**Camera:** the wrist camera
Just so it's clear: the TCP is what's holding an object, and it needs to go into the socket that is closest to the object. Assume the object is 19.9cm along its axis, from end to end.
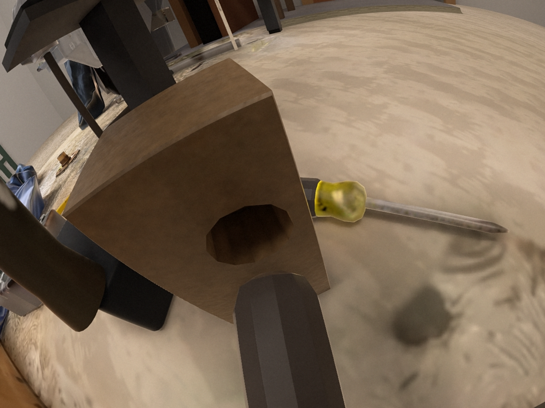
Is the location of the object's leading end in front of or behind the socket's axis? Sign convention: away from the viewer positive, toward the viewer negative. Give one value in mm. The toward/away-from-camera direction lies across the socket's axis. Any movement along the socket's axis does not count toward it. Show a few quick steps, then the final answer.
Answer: Leading end at (270, 278), socket at (250, 238)
Gap along the axis ≈ 9.0 mm
Pushed straight in, it lands at (261, 254)
Its miss has a component of 18.3 px away from the viewer
Scale that way ≈ 1.95 px/mm
Offset = 18.3 / 1.95 = 9.4 mm
So: 9.4
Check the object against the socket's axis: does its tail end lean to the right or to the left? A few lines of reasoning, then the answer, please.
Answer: Leading end at (270, 278)
30 mm back along its center line: (292, 383)
If it were straight, that would be at (310, 378)
The difference has a component of 19.2 px to the left
At about 4.15 px/mm, that's 19.2 / 4.15 = 4.6 mm
Its tail end leans asin(4.6 / 30) = 9° that way, so its leading end points to the right
So: left
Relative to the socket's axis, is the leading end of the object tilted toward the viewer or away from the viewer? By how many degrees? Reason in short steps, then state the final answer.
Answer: If it were straight, the object would be seen about 64° from end-on
It's seen about 68° from end-on
Its tail end leans 68 - 64 = 4° away from the viewer, so its leading end points toward the viewer
So: toward, 4°
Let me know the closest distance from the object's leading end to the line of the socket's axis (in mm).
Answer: 9.4 mm
